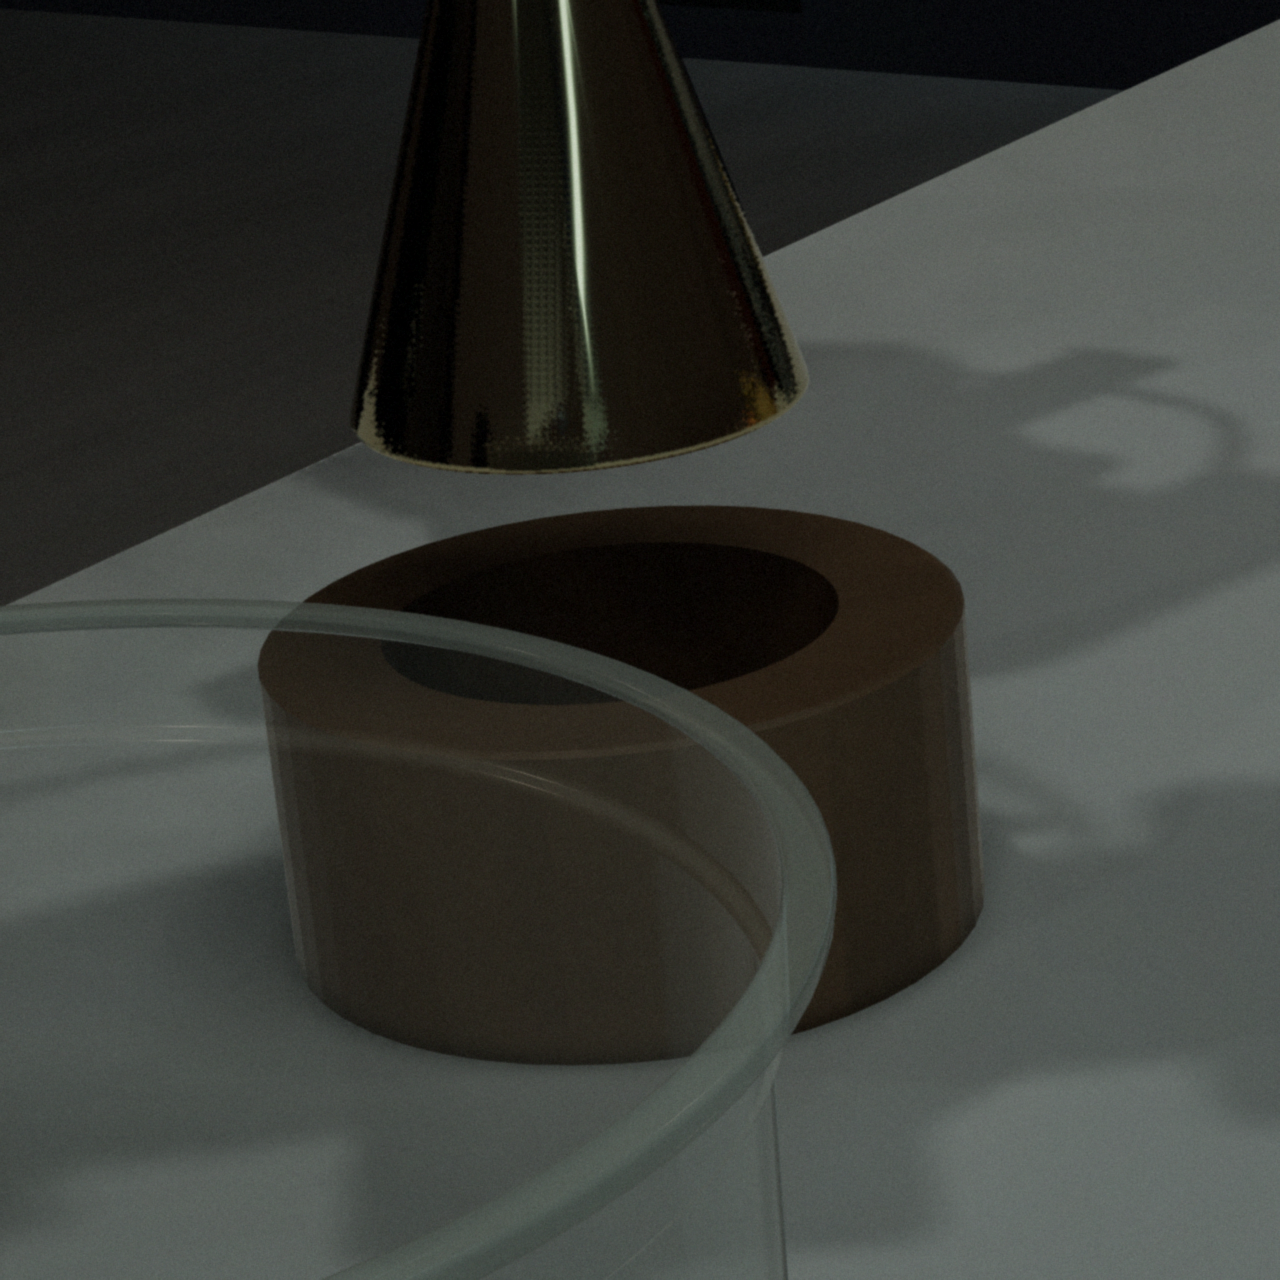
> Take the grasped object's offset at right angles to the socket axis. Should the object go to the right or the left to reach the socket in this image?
The right
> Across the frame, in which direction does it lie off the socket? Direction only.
left
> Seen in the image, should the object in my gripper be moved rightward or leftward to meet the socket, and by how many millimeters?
Rightward, 0.9 mm
